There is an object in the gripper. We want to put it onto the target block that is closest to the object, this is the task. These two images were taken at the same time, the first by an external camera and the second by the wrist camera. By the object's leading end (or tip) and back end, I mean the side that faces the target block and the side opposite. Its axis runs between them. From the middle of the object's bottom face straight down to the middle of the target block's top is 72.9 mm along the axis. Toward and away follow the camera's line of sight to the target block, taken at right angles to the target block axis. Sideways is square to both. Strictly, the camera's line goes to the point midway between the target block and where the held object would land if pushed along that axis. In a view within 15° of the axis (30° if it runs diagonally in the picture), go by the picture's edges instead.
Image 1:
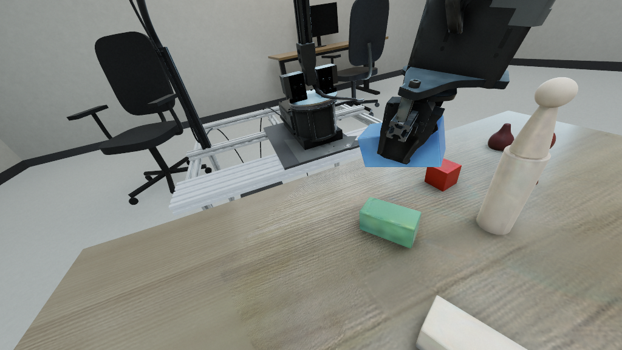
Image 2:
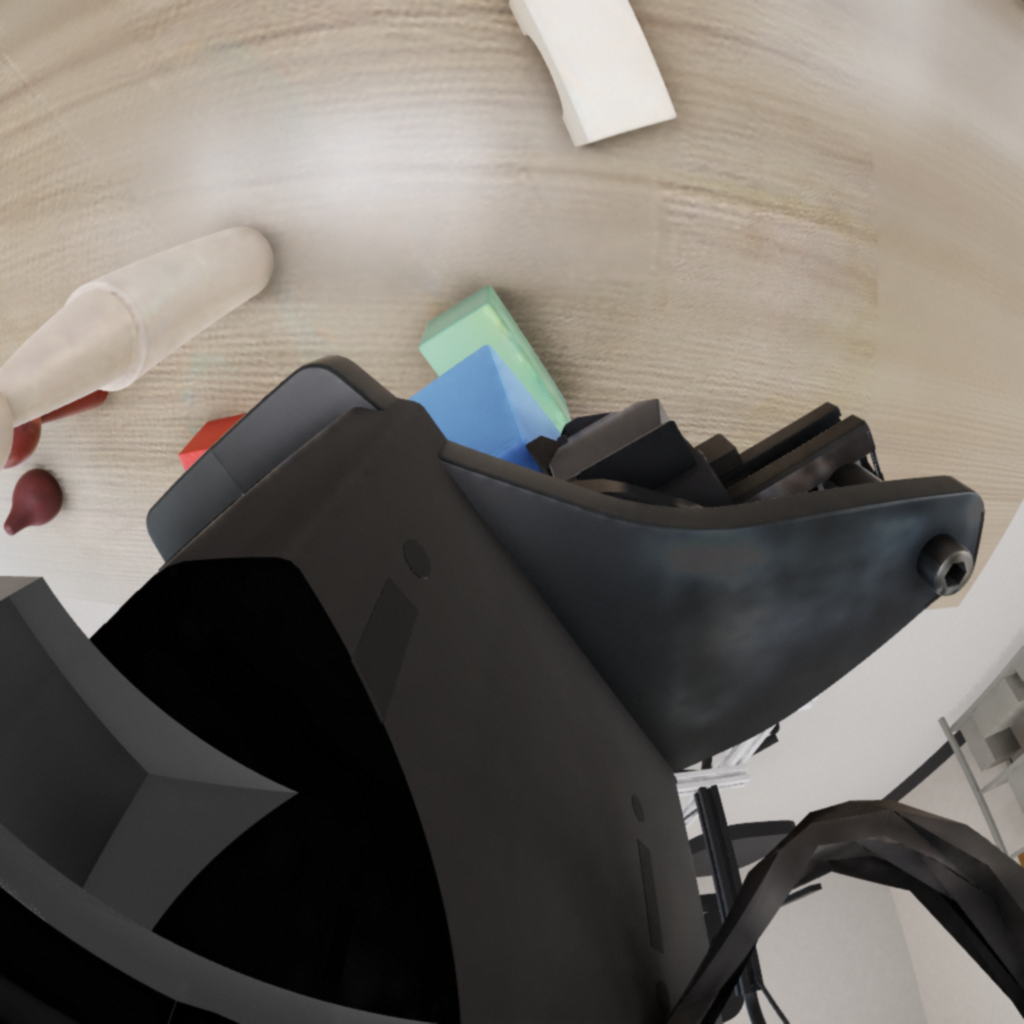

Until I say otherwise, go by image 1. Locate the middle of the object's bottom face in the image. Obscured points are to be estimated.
[403, 158]

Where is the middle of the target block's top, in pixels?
[389, 211]

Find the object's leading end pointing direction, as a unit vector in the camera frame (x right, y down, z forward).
[0.35, 0.82, 0.46]

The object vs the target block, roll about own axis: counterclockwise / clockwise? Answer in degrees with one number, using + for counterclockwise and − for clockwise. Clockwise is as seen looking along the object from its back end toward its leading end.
1

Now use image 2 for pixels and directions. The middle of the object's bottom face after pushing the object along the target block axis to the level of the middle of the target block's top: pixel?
[504, 355]

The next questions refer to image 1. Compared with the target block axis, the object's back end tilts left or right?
left

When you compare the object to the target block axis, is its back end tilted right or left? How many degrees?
13 deg left

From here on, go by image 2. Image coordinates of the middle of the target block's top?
[499, 392]

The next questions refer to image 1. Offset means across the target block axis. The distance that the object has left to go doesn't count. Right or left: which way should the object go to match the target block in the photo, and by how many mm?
Left, 7.9 mm

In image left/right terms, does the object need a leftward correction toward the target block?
Yes

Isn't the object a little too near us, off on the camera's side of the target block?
Yes

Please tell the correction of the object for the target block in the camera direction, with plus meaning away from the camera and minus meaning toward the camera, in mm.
+10.7 mm

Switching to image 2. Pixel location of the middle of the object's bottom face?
[513, 472]

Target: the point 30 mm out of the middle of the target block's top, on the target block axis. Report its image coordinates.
[501, 432]

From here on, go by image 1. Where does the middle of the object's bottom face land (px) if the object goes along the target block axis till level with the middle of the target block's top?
[396, 219]

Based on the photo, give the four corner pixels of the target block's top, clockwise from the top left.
[369, 195], [422, 211], [414, 230], [358, 211]

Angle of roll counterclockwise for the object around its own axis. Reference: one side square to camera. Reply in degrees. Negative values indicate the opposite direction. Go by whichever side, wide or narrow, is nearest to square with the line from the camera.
-19

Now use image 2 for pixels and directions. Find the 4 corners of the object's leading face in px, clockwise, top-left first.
[370, 422], [495, 336], [621, 512], [525, 566]

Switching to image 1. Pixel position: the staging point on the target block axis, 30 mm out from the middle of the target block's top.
[391, 189]

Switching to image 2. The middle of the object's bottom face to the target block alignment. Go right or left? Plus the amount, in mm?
2.4 mm left
